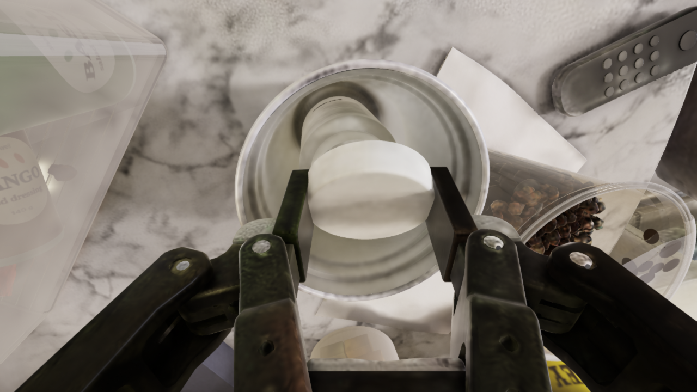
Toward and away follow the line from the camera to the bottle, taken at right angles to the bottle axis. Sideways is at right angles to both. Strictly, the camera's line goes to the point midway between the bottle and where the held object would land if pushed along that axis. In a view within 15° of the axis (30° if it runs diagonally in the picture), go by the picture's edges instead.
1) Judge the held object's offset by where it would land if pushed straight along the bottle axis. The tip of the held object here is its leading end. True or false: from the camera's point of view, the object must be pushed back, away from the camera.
True
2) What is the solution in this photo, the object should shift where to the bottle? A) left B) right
A
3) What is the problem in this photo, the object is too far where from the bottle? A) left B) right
B
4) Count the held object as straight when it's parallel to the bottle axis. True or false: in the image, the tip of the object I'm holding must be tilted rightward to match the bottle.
False
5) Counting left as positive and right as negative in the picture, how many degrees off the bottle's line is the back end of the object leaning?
15°
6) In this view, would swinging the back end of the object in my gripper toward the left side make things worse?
Yes
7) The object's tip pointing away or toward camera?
toward
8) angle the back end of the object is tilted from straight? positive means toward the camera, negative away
-28°
